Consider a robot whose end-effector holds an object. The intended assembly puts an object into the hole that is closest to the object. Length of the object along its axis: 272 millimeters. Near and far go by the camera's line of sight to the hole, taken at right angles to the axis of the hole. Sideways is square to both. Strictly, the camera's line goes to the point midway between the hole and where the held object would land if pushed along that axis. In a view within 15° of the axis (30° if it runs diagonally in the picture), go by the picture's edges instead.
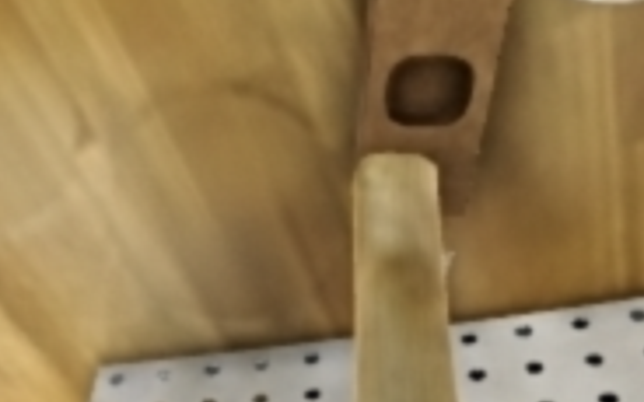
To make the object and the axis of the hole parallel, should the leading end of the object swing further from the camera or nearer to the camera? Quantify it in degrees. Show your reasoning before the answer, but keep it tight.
If it were straight, the object would be seen about 26° from end-on
It's seen about 36° from end-on
Its back end leans 36 - 26 = 10° further from the camera, so its leading end points nearer to the camera
Final answer: Further, 10 degrees

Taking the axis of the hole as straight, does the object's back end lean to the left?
Yes

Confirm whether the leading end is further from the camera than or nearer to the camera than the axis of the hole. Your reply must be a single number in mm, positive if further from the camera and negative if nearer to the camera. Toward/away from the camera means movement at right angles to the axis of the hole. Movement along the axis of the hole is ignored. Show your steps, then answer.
Leading end at (393, 178), hole at (428, 92)
Gap along the axis ≈ 32.2 mm
Pushed straight in, it lands at (386, 135)
Its miss has a component of 25.8 px further from the camera
Scale that way ≈ 2.93 px/mm
Offset = 25.8 / 2.93 = 8.8 mm
Final answer: 8.8

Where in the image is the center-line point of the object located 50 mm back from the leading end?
(398, 285)
